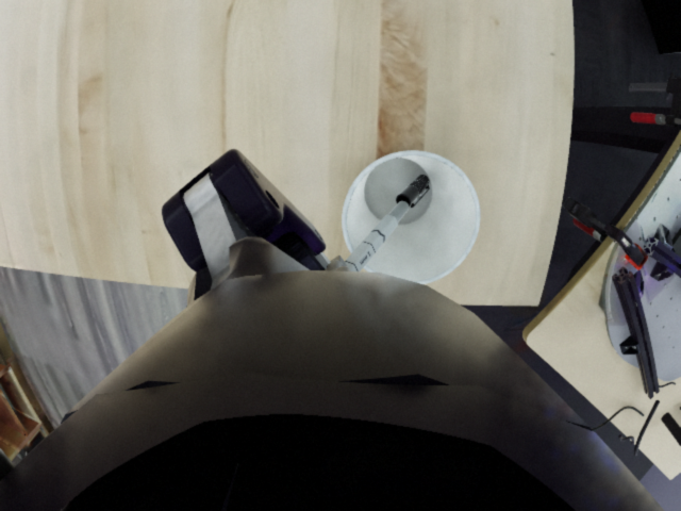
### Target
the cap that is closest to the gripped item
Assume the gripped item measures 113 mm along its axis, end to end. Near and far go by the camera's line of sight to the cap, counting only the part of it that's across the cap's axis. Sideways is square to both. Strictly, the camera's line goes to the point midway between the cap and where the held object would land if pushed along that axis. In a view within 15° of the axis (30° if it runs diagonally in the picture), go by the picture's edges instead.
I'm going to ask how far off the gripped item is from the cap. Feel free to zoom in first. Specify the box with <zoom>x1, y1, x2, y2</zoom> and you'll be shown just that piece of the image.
<zoom>340, 150, 450, 260</zoom>
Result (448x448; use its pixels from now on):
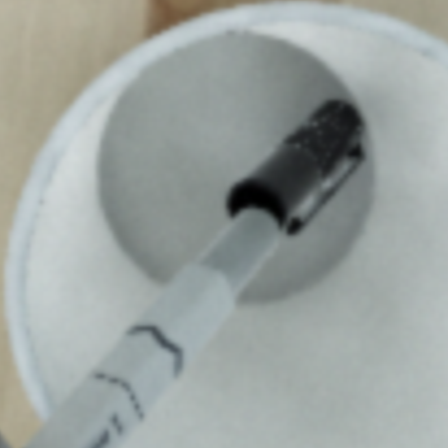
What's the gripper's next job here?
Tilt the gripped item's tail end 4° further from the camera, pivoting on its leading end. Shift the gripped item 2.8 mm to the left and 3.5 mm further from the camera. Then guide it straight in.
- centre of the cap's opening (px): (255, 209)
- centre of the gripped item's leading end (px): (256, 230)
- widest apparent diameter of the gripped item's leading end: 50 px
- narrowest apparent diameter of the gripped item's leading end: 42 px
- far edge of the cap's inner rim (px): (239, 226)
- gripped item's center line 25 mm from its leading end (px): (206, 289)
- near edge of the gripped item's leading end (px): (271, 215)
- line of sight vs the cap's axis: 34°
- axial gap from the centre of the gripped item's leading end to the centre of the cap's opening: 9.6 mm
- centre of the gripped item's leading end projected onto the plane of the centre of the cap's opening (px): (277, 209)
